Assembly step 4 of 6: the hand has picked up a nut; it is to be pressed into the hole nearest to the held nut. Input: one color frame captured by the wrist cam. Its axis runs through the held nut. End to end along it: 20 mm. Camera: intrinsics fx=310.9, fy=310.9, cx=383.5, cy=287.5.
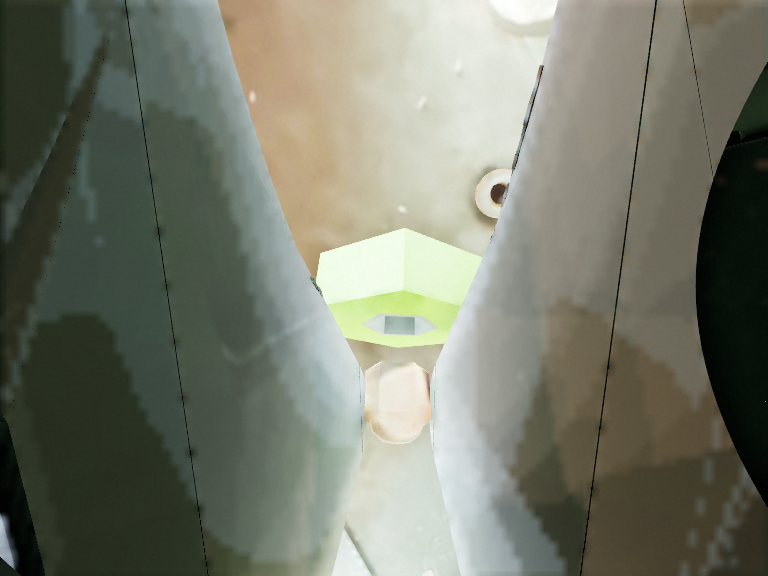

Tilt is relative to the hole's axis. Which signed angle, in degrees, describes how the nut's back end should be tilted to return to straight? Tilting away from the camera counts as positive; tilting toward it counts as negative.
+8°
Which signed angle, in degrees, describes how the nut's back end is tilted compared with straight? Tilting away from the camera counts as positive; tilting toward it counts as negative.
-8°
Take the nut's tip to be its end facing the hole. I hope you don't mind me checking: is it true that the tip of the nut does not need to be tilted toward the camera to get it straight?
No
